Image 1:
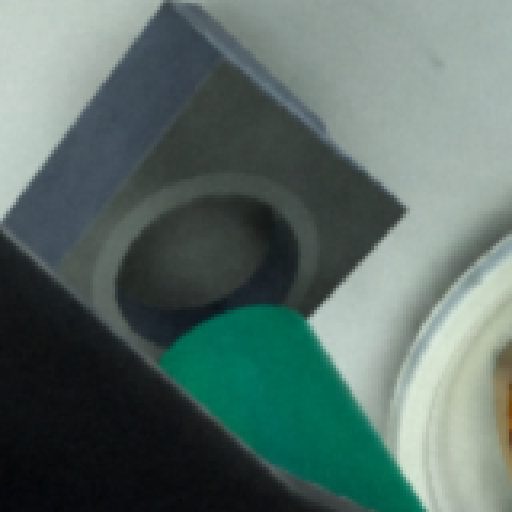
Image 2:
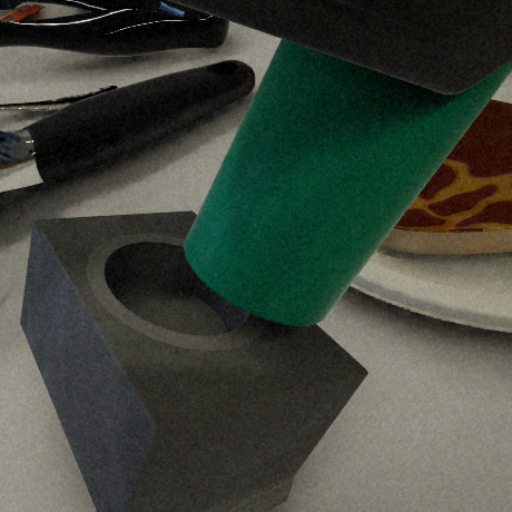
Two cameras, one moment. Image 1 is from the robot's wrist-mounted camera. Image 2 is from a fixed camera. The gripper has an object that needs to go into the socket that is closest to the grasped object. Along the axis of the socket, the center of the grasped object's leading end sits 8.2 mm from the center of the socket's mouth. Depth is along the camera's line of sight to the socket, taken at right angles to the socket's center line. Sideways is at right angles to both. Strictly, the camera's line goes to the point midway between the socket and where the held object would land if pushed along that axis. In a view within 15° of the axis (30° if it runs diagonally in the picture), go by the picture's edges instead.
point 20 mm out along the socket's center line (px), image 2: (205, 199)
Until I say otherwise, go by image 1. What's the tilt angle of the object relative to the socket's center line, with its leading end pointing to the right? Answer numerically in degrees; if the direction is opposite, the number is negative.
0
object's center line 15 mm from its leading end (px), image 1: (269, 444)
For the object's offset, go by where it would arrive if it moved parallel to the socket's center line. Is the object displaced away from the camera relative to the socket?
Yes
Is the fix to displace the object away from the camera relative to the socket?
No
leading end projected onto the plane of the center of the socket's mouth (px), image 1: (219, 336)
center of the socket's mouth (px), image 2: (176, 282)
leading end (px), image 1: (233, 369)
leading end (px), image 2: (253, 273)
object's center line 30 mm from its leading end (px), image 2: (339, 130)
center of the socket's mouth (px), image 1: (211, 278)
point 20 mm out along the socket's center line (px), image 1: (253, 361)
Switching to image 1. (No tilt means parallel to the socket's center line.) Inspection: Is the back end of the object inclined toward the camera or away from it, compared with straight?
The back end is inclined 6° away from the camera.
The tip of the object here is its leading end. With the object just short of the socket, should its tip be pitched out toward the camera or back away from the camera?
Back away from the camera
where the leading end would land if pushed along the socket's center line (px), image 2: (239, 305)
